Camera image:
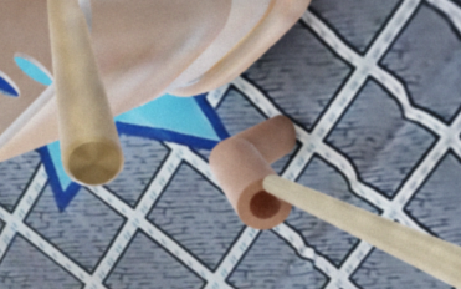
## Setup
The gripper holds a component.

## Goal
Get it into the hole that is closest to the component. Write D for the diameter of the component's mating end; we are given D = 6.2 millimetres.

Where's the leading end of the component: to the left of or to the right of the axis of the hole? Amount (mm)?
right, 2.2 mm
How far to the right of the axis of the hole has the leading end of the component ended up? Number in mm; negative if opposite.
+2.2
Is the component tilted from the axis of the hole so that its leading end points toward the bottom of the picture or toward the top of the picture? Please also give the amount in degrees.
down, 9°
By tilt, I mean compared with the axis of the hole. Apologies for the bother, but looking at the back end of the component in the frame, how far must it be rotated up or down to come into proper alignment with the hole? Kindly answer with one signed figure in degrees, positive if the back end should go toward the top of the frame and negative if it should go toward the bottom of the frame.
-9°
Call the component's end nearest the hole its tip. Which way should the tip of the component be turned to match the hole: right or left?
Right
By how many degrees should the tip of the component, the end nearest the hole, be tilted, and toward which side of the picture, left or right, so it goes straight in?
6° to the right
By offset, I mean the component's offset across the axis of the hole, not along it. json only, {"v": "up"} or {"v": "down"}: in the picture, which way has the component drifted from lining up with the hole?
{"v": "up"}
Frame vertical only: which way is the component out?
Toward the top
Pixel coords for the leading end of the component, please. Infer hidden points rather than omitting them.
(271, 183)
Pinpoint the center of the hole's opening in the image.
(265, 204)
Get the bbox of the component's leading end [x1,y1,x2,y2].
[261, 173, 280, 192]
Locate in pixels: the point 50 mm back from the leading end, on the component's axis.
(337, 212)
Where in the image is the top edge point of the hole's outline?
(263, 189)
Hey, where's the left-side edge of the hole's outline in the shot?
(249, 207)
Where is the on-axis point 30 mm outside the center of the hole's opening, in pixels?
(291, 240)
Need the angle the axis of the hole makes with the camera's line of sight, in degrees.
24°
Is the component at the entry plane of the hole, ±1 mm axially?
yes
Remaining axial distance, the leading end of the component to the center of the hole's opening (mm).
0.9 mm
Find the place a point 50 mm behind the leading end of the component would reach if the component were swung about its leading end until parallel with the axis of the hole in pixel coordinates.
(319, 245)
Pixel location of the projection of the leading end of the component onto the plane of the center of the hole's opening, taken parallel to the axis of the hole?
(270, 182)
